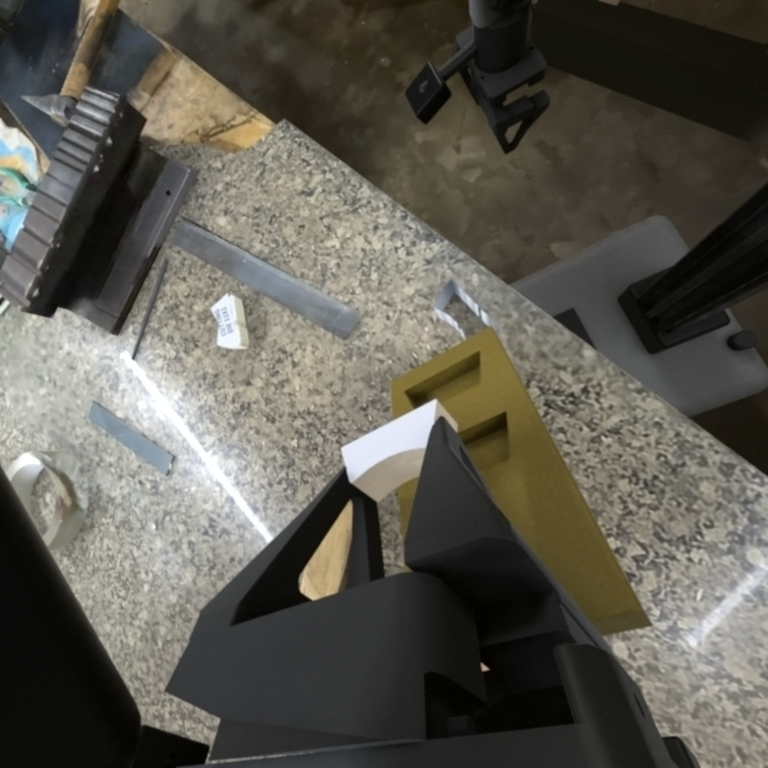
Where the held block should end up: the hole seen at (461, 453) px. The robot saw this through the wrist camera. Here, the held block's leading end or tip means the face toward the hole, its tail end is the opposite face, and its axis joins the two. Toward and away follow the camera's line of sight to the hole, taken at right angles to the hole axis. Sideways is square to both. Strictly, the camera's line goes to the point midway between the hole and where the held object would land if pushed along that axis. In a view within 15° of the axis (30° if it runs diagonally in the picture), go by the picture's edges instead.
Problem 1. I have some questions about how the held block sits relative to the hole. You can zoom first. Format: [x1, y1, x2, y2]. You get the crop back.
[270, 360, 540, 630]
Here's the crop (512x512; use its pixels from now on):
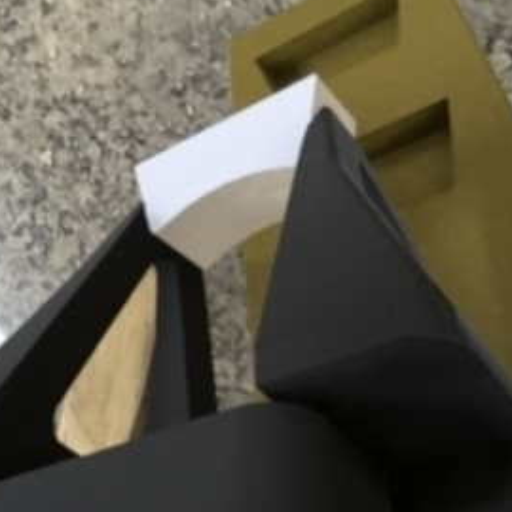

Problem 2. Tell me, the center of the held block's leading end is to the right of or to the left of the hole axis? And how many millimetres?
left, 20 mm

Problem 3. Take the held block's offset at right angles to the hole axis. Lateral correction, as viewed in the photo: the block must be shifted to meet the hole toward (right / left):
Right

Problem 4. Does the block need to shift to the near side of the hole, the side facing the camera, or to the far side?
far
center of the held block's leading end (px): [268, 200]
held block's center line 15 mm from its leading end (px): [230, 166]
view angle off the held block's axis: 45 deg
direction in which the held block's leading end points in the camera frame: [0.58, 0.61, 0.54]
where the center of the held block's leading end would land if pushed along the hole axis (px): [316, 245]
